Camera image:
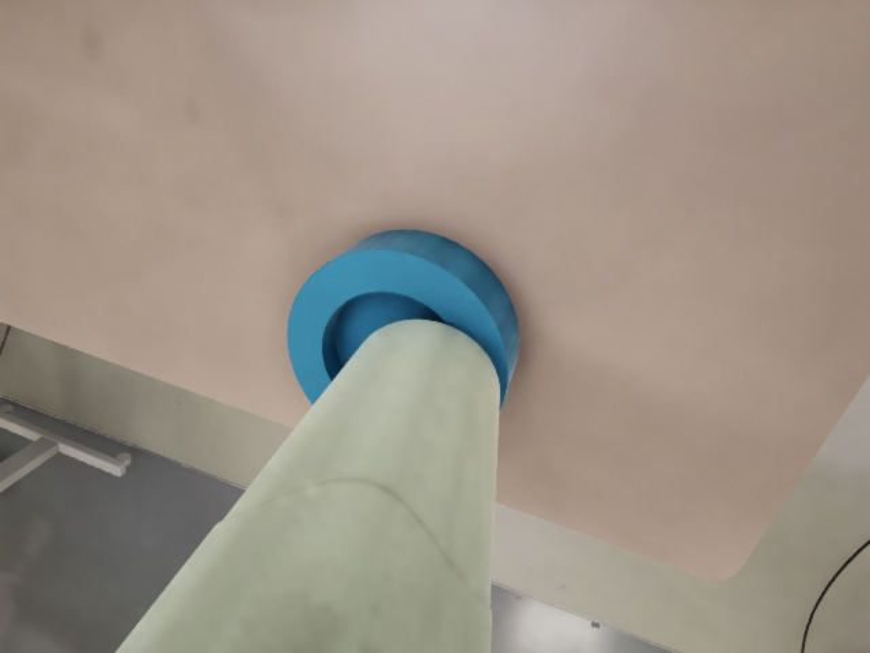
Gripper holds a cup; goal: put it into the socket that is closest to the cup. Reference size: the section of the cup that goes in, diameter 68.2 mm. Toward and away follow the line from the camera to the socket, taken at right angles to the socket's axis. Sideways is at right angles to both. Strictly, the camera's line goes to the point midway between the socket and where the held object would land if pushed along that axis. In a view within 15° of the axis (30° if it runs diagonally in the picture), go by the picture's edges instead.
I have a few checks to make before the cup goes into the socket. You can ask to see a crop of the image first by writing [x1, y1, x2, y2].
[170, 133, 690, 653]
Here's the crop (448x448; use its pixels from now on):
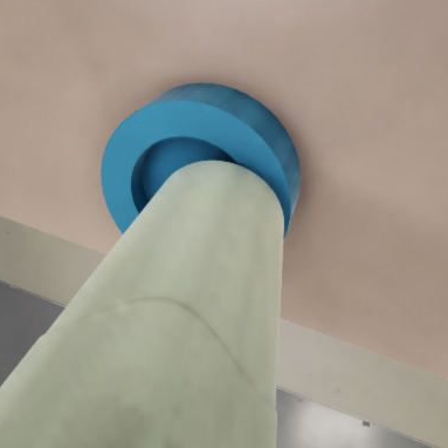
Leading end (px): (219, 216)
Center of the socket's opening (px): (190, 198)
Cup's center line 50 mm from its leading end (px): (196, 280)
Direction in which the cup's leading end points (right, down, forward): [0.19, -0.46, 0.87]
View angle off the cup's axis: 35.5 degrees
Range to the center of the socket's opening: 26.0 cm
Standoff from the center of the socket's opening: 3.0 mm
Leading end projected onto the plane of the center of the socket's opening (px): (221, 213)
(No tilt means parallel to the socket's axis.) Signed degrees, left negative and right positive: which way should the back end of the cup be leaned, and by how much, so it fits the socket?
-6.3°
